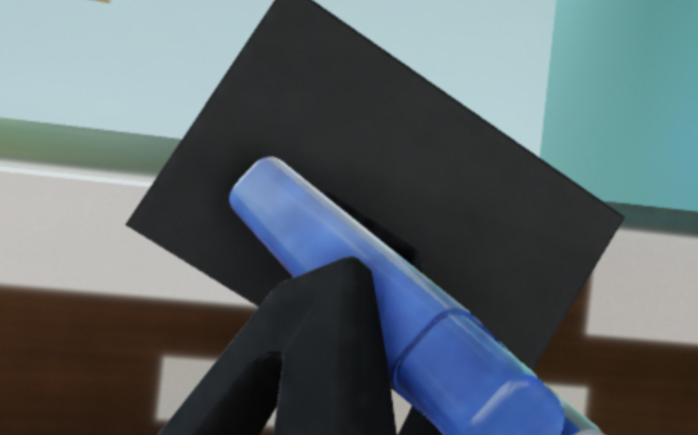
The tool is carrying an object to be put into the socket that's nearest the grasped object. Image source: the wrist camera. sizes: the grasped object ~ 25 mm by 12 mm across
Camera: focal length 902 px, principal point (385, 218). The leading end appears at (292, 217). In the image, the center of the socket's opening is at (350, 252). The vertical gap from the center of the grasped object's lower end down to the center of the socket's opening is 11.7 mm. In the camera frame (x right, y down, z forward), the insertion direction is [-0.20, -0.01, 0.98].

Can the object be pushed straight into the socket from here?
No. Swing the object's tail end 14° to the left and 17° toward the top of the picture, pivoting on its leading end. Roll it 9° anticlockwise, as seen from its tail end. Shift the object 12.4 mm to the right and 7.1 mm toward the bottom of the picture. Then push it straight in.
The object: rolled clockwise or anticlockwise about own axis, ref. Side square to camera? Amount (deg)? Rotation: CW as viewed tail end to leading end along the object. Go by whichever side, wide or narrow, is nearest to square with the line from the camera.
1° anticlockwise
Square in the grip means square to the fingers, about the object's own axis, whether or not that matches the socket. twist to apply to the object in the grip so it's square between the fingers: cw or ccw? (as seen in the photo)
ccw
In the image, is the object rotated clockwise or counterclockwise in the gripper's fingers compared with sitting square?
clockwise
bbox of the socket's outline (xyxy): [268, 180, 430, 323]
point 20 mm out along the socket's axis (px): (369, 258)
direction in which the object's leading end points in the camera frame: [-0.41, -0.31, 0.86]
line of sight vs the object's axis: 26°
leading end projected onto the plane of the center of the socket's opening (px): (286, 216)
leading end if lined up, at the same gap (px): (361, 256)
